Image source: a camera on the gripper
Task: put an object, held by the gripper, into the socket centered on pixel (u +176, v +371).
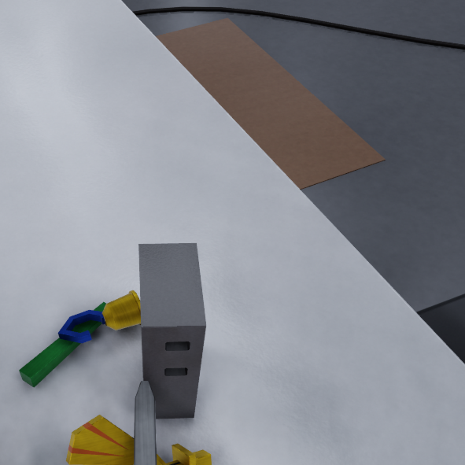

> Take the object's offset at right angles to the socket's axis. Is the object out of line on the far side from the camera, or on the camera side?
On the far side from the camera, 7 mm.

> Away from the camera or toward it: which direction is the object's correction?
Toward the camera.

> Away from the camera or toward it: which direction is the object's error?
Away from the camera.

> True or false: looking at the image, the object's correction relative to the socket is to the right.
True

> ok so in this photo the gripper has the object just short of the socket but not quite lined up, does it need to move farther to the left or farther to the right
farther to the right

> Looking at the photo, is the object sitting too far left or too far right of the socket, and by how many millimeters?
Too far left, 16 mm

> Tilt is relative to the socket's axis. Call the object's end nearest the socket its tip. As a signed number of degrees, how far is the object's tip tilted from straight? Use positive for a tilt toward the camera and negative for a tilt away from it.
-9°
